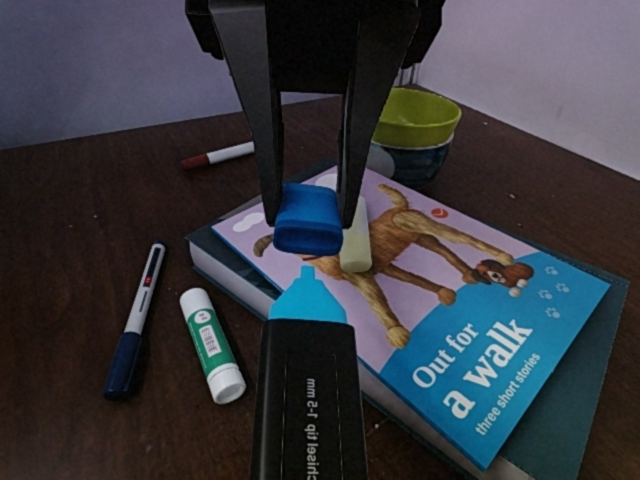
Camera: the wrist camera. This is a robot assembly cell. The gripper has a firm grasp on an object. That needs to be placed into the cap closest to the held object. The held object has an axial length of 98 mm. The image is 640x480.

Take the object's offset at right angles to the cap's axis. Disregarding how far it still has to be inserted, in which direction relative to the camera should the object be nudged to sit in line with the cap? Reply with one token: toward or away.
away
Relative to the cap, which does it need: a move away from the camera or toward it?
away
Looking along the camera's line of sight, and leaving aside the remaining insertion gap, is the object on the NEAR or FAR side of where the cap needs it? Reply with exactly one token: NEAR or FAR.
NEAR
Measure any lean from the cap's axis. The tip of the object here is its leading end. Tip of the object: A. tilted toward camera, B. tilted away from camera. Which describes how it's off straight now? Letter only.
A
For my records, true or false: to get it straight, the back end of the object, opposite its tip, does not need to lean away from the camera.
True
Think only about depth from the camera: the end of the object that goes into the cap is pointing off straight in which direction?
Toward the camera
